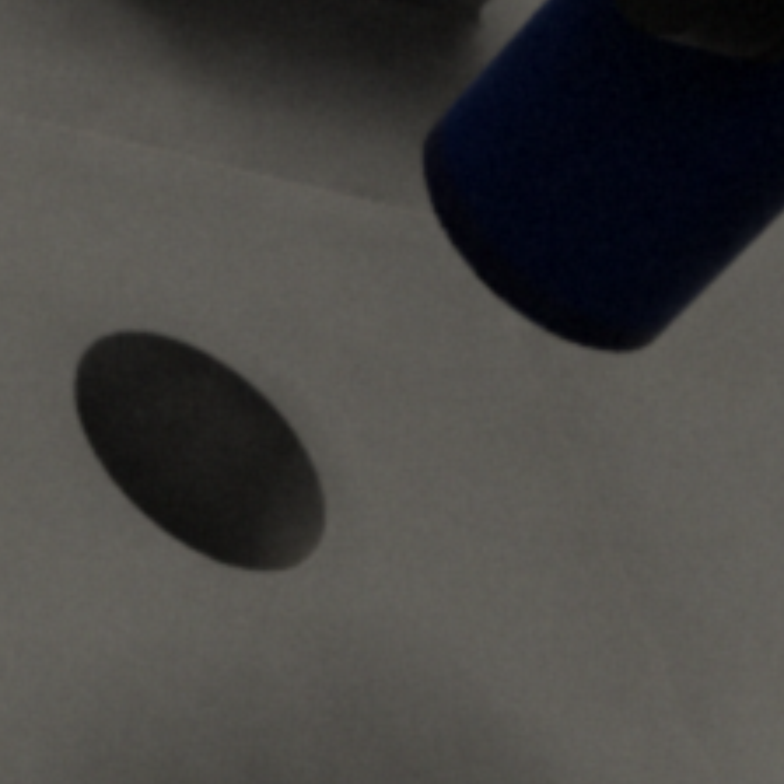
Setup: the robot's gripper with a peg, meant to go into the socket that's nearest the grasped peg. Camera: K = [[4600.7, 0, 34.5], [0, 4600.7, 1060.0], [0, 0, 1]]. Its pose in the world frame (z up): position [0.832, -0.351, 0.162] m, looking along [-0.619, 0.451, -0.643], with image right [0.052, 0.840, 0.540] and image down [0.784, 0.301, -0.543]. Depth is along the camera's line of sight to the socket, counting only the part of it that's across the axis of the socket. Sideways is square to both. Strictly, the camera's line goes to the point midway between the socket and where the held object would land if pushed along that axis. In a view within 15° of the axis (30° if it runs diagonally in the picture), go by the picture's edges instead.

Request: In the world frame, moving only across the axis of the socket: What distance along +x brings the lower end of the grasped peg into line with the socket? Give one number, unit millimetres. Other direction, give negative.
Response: -3.3

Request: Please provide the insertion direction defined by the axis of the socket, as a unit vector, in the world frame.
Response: [0.00, 0.00, -1.00]

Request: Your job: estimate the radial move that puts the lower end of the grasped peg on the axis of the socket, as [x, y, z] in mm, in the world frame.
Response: [-3.3, -4.7, 0.0]

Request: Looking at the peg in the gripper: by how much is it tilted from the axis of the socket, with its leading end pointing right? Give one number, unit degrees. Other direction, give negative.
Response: -1

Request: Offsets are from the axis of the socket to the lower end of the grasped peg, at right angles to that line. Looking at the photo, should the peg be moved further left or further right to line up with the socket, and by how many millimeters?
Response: Further left, 5.7 mm

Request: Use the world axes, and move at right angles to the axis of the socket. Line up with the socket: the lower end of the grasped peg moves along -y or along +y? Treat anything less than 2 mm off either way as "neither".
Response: -y

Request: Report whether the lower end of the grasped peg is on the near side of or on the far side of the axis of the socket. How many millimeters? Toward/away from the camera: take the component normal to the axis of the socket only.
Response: Near side, 0.3 mm
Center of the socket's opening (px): (202, 449)
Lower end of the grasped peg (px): (541, 236)
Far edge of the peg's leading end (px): (591, 179)
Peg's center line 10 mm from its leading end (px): (661, 109)
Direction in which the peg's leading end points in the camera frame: [-0.54, 0.53, 0.66]
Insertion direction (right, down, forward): [-0.54, 0.54, 0.64]
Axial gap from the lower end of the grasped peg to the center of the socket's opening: 24.2 mm
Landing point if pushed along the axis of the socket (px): (276, 521)
